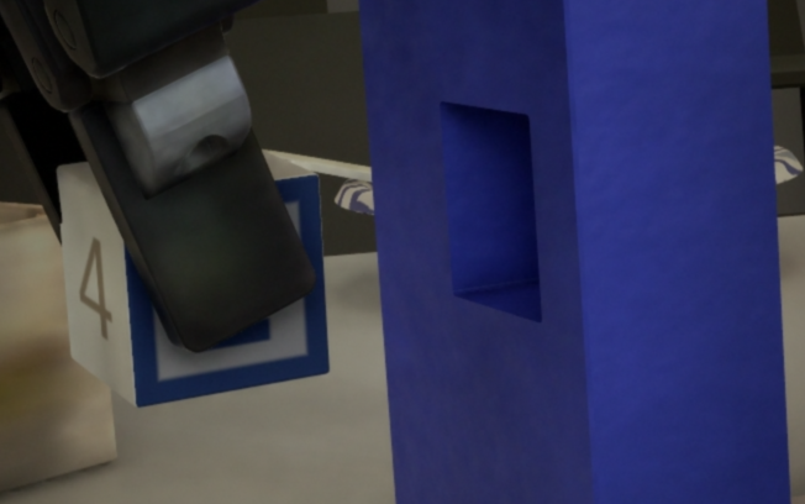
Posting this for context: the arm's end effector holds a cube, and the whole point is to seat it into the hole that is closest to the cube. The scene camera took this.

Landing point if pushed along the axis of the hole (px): [484, 226]
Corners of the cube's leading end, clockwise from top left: [242, 139], [320, 172], [331, 374], [254, 328]

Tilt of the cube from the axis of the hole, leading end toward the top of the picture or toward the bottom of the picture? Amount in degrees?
1° up

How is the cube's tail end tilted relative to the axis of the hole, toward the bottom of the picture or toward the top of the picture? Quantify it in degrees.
1° down

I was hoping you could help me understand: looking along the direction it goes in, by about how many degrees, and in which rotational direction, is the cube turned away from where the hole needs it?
5° clockwise

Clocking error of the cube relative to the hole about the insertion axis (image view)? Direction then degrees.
CW 5 deg
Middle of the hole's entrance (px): [489, 209]
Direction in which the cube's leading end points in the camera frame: [0.89, -0.14, 0.42]
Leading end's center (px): [286, 254]

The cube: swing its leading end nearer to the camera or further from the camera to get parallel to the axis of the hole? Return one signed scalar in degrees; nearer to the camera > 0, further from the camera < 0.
1

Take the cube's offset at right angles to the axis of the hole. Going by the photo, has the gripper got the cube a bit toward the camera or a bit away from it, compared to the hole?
A bit away from the camera, 2.5 mm.

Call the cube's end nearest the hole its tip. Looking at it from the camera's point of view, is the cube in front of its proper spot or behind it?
behind
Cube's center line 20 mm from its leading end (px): [159, 273]

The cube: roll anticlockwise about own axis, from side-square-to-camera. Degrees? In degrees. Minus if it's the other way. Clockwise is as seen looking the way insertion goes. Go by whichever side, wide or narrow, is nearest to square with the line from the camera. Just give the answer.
-15
